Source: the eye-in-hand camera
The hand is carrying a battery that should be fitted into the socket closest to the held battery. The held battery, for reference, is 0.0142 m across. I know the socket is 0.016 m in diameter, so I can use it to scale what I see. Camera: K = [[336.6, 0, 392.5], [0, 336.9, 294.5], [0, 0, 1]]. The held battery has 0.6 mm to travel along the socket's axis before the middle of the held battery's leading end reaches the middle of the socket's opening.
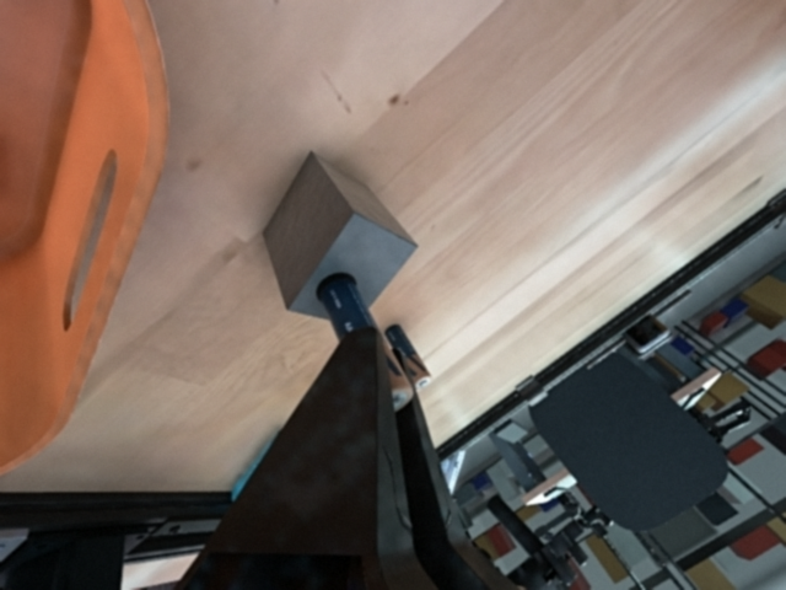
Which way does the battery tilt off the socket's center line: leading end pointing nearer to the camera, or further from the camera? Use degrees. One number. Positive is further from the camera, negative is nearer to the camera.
0
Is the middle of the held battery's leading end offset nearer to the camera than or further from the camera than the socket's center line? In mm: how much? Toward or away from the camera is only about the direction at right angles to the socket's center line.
further, 1.8 mm
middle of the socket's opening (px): [336, 289]
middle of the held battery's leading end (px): [338, 293]
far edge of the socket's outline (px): [343, 302]
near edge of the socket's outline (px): [329, 274]
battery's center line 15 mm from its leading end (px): [351, 320]
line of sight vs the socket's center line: 44°
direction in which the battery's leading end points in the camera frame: [-0.41, -0.64, 0.64]
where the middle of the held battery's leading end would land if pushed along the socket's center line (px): [338, 292]
